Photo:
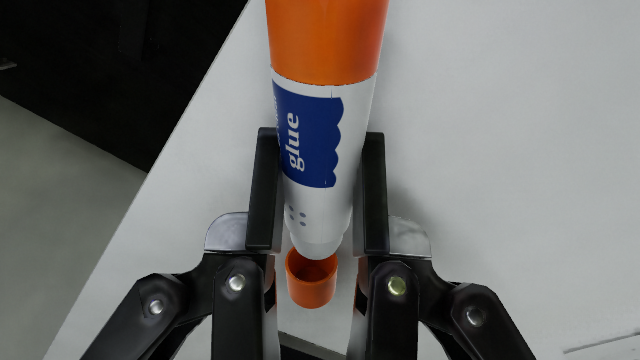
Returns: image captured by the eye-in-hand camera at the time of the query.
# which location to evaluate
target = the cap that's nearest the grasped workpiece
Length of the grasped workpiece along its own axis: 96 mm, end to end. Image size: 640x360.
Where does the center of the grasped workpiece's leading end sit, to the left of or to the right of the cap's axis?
right
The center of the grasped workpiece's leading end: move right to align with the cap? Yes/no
no
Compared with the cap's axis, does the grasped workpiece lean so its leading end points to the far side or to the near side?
far side
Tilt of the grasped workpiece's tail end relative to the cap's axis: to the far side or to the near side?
near side
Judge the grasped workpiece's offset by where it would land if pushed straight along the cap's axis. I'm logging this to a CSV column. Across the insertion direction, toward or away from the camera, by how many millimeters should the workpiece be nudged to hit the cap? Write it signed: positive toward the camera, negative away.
-2.8
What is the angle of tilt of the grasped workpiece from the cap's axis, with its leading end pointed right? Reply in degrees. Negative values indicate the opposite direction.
-1
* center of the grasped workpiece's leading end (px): (316, 239)
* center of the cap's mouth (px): (311, 260)
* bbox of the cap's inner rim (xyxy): [287, 241, 335, 282]
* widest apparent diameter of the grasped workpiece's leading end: 46 px
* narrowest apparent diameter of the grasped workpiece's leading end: 39 px
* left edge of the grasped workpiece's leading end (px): (293, 239)
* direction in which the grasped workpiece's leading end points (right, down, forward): [-0.04, 0.72, 0.69]
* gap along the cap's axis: 20.1 mm
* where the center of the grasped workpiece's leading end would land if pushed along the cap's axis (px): (316, 265)
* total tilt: 7°
